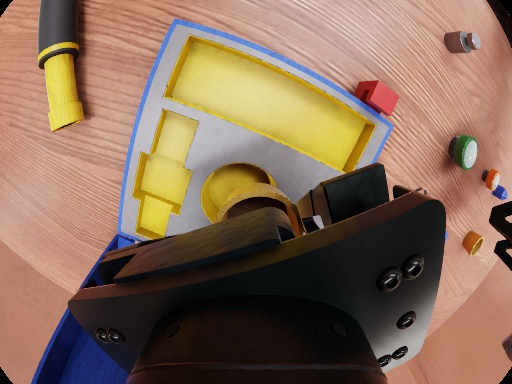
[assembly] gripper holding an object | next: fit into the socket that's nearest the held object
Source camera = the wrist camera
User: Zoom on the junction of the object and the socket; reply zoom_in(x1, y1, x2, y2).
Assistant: zoom_in(150, 70, 340, 260)
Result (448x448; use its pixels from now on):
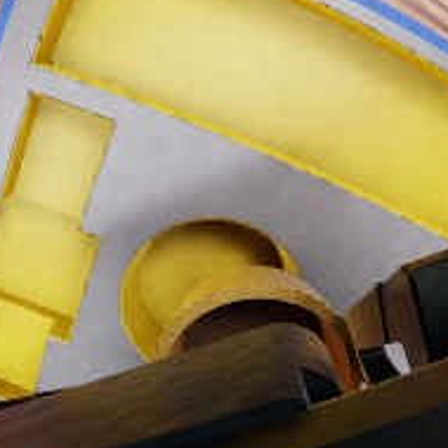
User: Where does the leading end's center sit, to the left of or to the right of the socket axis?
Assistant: Right
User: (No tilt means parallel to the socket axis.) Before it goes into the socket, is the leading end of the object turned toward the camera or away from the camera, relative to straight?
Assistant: away
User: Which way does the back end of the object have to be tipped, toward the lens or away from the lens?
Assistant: Away from the lens
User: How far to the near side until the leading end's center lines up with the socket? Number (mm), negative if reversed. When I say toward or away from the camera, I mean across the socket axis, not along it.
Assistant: 9.2
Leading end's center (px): x=252, y=341
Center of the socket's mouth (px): x=212, y=308
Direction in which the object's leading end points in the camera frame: [-0.04, -0.36, 0.93]
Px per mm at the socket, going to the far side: 2.8
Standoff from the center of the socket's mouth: 6.2 mm
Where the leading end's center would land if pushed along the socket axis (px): x=251, y=331
